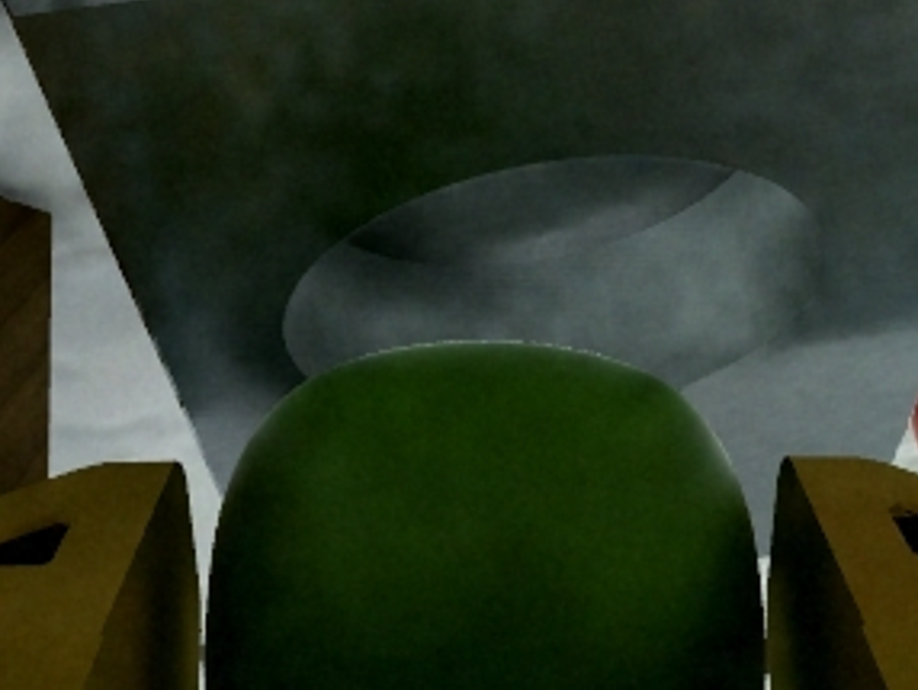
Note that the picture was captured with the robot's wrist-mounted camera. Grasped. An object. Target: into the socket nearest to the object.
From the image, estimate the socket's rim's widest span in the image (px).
547 px

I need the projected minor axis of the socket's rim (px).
256 px

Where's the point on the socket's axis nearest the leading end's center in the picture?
[576, 417]

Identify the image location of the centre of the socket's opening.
[556, 306]

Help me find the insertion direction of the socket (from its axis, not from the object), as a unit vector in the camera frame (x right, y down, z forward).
[-0.13, -0.80, 0.58]

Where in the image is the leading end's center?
[483, 433]

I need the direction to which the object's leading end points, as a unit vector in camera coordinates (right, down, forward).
[0.00, -0.81, 0.58]

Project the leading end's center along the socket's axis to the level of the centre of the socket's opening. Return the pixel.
[467, 322]

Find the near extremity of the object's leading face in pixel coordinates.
[460, 328]

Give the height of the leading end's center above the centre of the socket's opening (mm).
7 mm

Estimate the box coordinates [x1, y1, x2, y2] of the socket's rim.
[284, 155, 825, 424]
